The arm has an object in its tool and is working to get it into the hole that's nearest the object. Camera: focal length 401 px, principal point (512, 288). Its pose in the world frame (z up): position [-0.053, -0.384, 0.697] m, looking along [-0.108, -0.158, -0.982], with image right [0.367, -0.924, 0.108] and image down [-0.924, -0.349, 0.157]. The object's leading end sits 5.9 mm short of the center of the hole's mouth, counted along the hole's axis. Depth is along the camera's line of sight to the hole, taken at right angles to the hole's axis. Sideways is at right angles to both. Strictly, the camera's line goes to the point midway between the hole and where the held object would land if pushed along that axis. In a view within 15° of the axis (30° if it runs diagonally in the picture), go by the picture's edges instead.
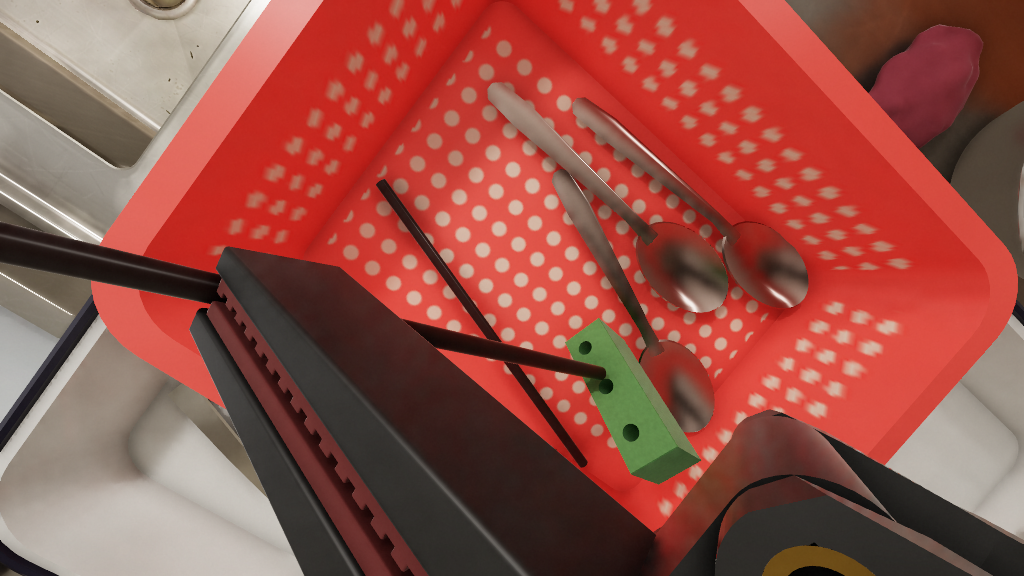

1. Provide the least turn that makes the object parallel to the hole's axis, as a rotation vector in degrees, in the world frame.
[-2, 7, -10]
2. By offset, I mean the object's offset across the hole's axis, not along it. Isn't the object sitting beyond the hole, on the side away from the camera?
Yes
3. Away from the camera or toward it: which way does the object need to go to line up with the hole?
toward
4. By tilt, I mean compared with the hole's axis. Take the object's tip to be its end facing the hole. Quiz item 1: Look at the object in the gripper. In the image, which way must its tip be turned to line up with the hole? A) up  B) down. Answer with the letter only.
B
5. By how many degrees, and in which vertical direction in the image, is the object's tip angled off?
11.9° up
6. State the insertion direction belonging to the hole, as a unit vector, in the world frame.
[-0.27, -0.82, -0.51]
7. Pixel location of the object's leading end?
(600, 373)
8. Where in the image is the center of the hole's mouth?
(605, 386)
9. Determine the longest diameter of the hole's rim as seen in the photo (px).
16
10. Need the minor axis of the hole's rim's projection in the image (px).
14
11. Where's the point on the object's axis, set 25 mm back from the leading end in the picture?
(562, 365)
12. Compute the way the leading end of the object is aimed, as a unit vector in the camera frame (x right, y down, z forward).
[0.68, 0.26, 0.68]
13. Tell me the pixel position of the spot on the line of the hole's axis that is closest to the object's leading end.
(599, 382)
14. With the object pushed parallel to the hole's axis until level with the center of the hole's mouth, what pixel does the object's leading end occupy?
(607, 378)
